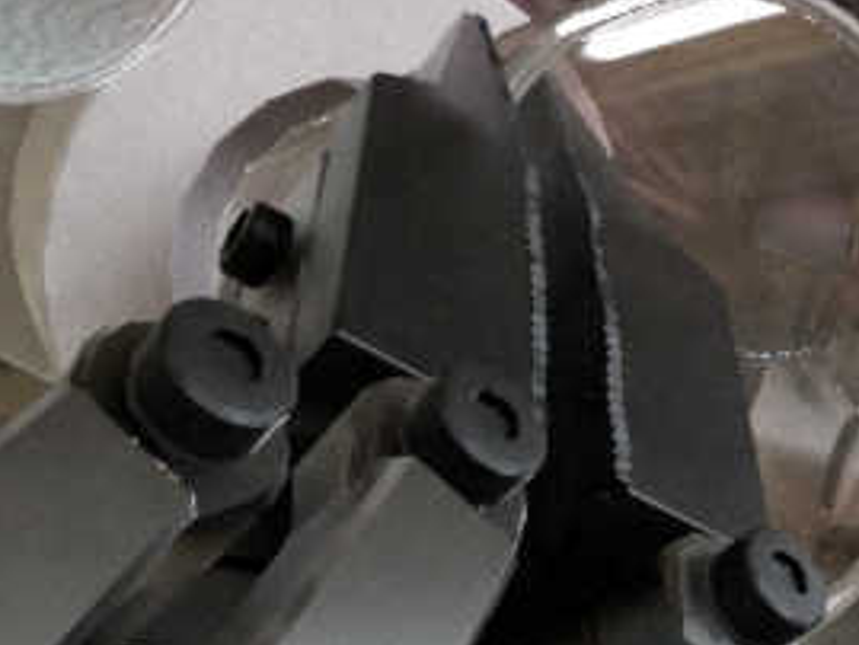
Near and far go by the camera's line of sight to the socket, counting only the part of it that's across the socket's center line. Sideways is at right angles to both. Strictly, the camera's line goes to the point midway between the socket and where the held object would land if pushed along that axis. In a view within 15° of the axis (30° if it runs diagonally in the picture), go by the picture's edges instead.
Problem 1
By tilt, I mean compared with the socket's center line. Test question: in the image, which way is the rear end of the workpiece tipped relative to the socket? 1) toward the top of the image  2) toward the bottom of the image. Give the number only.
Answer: 1
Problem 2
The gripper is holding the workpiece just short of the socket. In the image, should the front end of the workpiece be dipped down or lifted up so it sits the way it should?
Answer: up
